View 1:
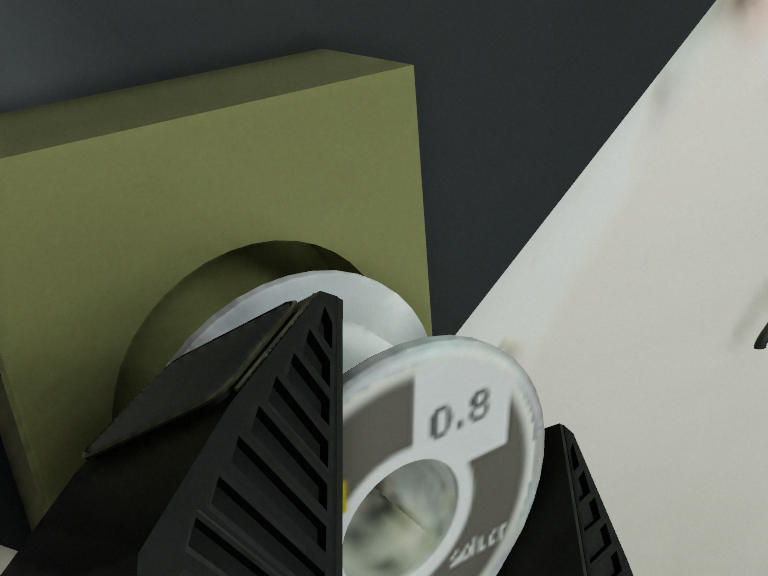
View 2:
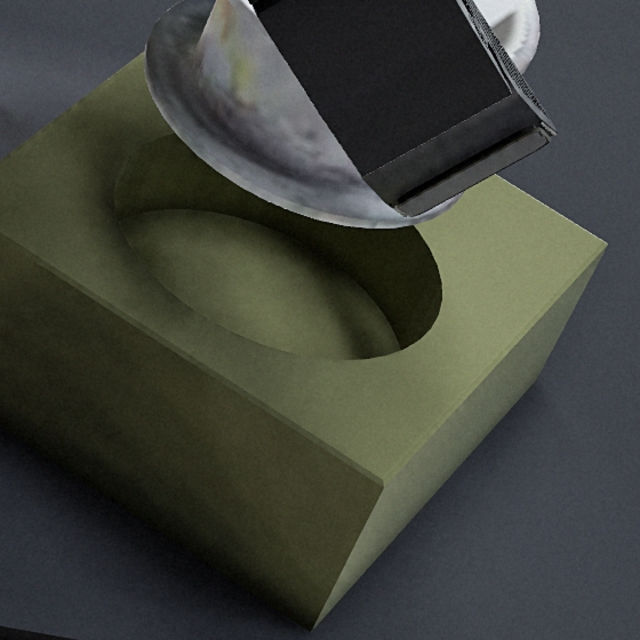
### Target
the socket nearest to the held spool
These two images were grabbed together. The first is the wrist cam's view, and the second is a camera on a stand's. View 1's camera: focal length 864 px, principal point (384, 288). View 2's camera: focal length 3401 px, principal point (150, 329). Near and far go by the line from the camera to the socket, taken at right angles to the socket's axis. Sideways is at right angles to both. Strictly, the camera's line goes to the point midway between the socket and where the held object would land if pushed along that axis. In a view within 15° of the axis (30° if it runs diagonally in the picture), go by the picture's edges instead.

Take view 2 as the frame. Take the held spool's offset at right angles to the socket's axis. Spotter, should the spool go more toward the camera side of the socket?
Yes
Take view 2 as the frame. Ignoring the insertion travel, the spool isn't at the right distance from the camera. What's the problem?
It's too far from the camera.
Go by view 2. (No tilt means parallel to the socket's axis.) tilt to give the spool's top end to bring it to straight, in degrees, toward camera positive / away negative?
-2.9°
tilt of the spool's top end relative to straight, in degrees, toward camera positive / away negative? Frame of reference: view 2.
+2.9°
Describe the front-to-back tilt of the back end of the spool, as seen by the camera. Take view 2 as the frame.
Leaning toward the camera
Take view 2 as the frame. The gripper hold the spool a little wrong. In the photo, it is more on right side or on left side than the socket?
Left side
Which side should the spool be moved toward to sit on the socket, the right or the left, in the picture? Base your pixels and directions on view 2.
right
